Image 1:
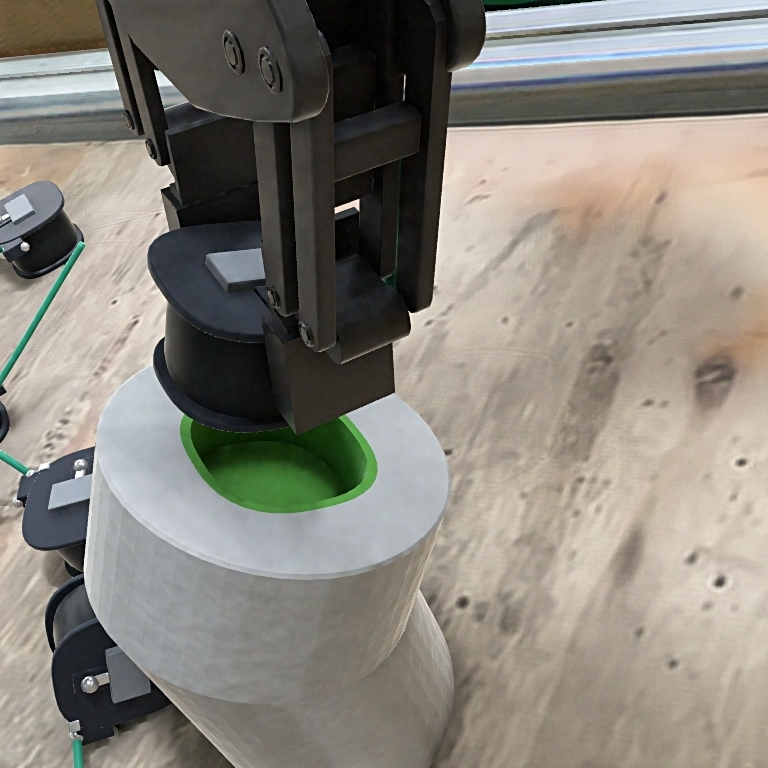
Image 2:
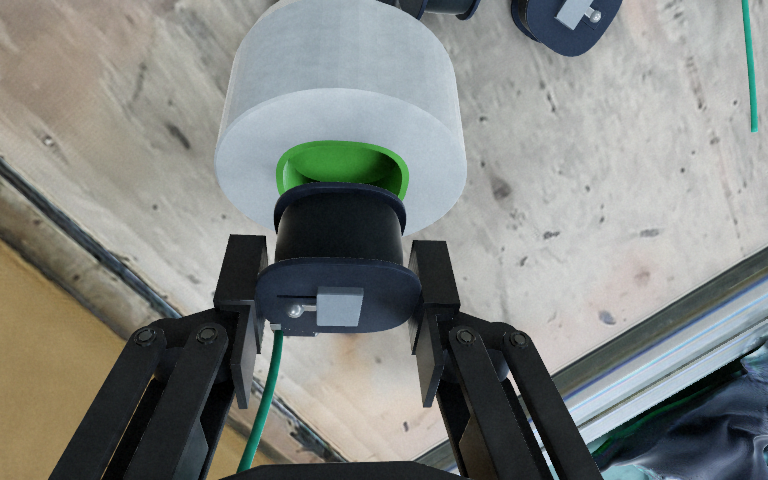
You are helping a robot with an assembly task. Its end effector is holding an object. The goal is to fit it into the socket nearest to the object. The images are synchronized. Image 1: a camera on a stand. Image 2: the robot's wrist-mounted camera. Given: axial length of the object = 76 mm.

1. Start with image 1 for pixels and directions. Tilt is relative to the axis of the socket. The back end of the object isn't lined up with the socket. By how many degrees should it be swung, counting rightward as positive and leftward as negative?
+1.7°

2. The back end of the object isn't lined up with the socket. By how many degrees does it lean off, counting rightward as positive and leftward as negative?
-1.7°

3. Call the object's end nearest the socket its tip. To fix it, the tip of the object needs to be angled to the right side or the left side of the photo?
It needs to be angled to the left side.

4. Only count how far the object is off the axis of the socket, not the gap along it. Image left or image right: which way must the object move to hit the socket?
Image right

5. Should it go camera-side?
No.
